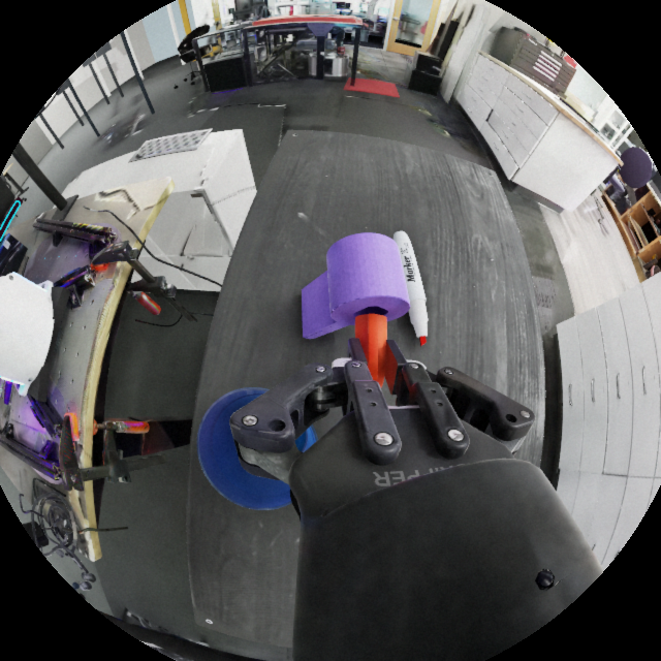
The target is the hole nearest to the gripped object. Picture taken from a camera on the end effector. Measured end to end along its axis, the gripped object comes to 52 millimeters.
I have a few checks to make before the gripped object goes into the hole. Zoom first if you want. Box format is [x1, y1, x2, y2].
[330, 290, 440, 400]
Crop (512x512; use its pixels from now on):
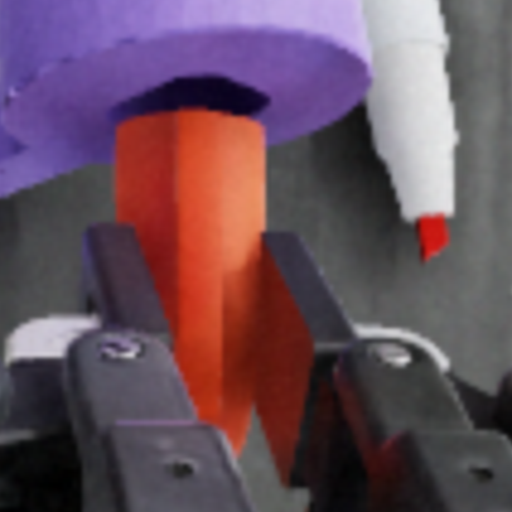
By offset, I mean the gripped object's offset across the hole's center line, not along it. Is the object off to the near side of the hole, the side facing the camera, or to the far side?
far
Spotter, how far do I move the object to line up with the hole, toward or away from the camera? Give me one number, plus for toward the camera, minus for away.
+4.8 mm
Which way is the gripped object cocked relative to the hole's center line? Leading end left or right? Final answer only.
Right
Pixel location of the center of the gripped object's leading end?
[189, 126]
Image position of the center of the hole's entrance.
[188, 106]
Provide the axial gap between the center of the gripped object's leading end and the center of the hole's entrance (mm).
1.5 mm
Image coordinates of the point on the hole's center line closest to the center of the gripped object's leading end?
[189, 116]
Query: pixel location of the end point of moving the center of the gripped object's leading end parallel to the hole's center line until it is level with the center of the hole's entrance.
[188, 117]
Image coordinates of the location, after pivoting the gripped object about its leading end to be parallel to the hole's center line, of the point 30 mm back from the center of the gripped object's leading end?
[211, 321]
